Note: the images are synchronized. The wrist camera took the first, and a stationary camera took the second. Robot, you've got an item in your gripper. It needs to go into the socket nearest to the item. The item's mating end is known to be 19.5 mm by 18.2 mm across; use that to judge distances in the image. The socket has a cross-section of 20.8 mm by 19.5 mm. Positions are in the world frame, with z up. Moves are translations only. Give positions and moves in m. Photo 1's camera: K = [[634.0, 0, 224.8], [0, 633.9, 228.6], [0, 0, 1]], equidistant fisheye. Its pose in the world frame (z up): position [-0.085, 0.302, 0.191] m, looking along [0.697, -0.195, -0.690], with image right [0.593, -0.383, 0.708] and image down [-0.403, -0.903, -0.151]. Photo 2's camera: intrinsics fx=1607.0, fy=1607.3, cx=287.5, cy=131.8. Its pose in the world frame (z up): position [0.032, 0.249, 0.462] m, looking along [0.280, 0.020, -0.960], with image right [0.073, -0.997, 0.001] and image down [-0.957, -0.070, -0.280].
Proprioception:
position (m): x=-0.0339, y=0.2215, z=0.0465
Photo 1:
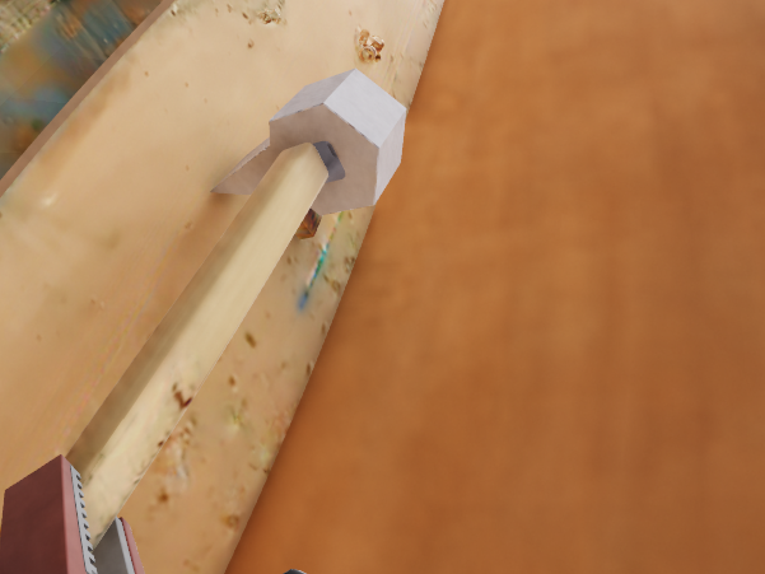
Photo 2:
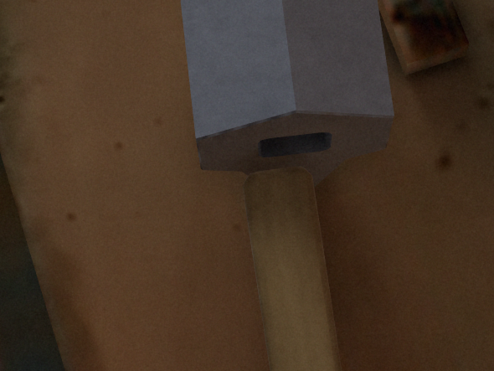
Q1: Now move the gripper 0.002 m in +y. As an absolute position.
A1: x=-0.0339, y=0.2235, z=0.0465
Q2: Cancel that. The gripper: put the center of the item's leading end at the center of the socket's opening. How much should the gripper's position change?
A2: x=0.0100, y=-0.0044, z=0.0006
